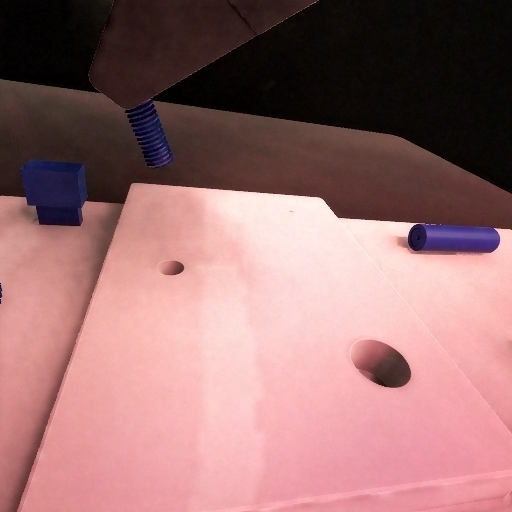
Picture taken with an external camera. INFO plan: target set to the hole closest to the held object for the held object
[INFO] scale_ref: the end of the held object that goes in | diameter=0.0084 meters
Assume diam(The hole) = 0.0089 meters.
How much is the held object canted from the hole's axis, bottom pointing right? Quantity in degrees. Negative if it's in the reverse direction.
22
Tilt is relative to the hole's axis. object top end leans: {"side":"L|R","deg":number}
{"side":"L","deg":22}
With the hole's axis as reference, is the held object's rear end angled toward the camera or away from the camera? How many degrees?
Toward, 3°
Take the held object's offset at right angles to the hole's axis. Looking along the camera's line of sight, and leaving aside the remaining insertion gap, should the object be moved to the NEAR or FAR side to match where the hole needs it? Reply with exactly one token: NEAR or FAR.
NEAR
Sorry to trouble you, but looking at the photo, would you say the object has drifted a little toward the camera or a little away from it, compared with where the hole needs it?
away
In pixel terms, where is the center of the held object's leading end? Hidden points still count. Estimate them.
(161, 162)
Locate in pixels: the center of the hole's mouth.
(170, 267)
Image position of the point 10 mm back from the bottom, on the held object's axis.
(147, 130)
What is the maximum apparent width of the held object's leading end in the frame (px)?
28 px
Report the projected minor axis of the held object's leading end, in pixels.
9 px
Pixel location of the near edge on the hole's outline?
(170, 274)
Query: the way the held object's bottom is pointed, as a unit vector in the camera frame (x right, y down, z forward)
[0.21, 0.75, 0.62]
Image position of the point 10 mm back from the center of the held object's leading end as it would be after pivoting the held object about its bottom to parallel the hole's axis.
(161, 128)
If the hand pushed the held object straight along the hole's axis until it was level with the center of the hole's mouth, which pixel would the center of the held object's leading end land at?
(160, 258)
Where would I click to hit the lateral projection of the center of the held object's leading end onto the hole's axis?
(173, 169)
